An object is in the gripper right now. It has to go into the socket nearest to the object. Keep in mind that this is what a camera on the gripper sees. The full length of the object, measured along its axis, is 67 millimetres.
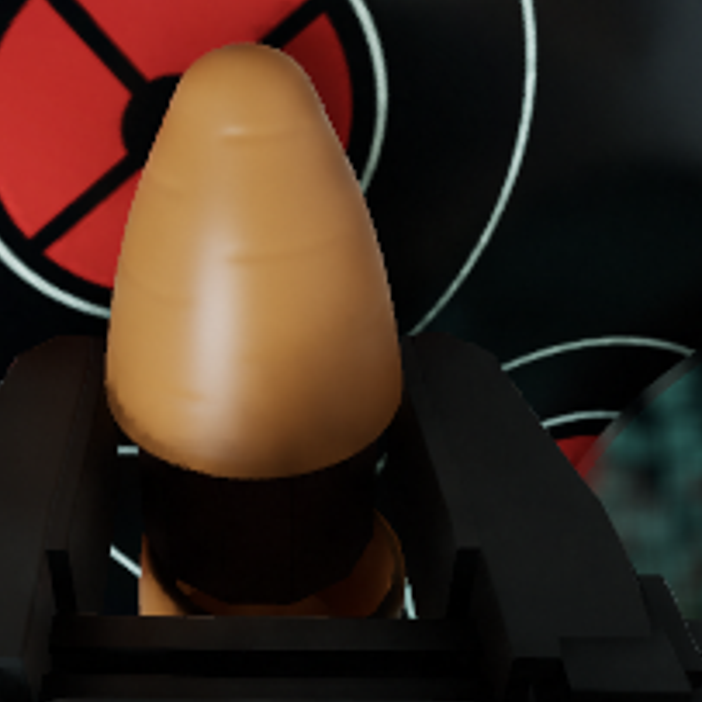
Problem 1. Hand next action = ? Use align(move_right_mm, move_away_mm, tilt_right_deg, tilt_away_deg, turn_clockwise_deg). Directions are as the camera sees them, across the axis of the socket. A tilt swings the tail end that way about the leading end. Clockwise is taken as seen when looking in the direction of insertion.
align(2.7, 0.5, 6, 5, 0)
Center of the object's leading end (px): [258, 513]
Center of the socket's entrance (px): [274, 541]
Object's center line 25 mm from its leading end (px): [253, 362]
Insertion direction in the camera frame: [-0.08, 0.95, 0.32]
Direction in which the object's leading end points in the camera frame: [0.05, 0.93, 0.38]
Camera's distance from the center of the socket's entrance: 13.3 cm
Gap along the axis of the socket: 4.7 mm
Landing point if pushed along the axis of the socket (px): [254, 541]
